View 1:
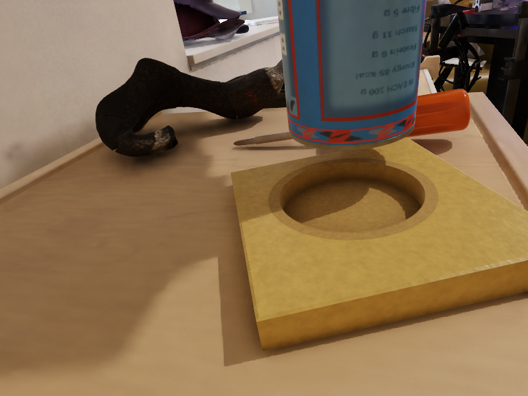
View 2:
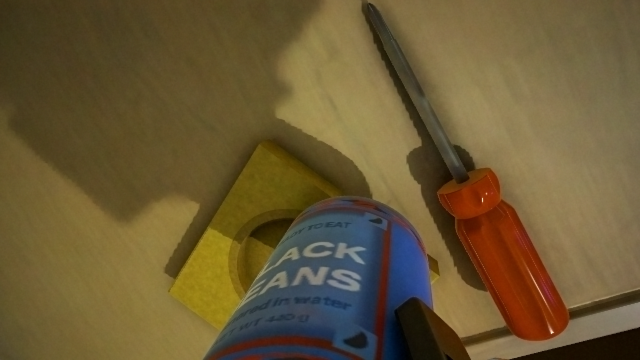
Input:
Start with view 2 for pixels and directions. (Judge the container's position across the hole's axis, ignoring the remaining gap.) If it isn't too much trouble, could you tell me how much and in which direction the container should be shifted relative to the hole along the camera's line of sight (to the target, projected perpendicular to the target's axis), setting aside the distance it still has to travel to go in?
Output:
35.9 mm away from the camera
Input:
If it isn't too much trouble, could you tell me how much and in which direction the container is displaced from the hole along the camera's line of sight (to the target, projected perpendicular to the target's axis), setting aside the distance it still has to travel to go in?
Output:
35.9 mm toward the camera
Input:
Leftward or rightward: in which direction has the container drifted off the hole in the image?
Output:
Rightward
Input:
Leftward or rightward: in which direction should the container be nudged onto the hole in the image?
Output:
Leftward
